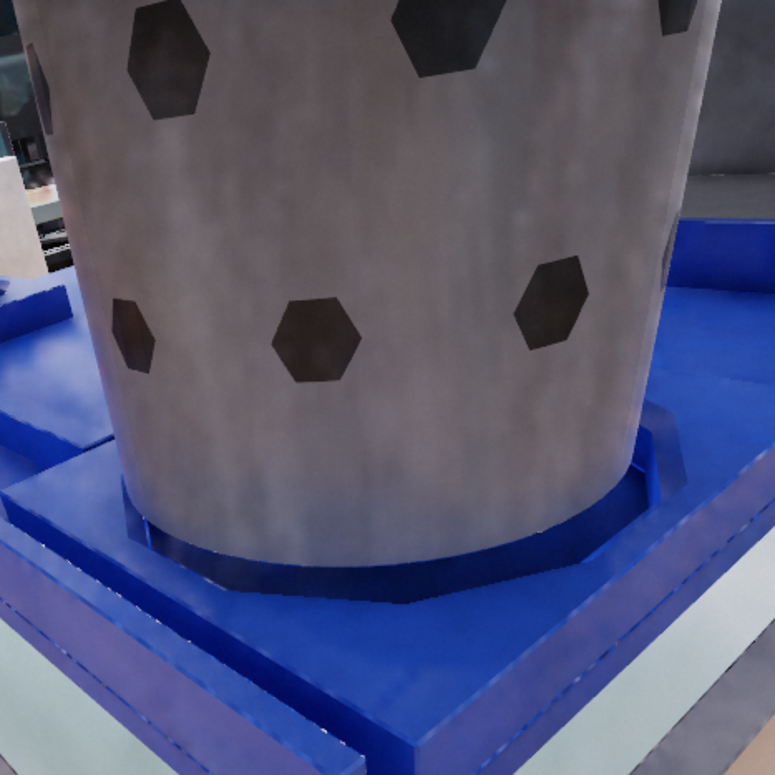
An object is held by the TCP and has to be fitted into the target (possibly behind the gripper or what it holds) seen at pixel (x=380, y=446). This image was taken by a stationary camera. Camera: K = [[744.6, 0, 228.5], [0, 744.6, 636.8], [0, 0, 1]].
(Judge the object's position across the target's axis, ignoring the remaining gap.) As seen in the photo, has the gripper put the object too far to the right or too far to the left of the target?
It has put it too far to the left.
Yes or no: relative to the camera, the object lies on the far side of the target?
No
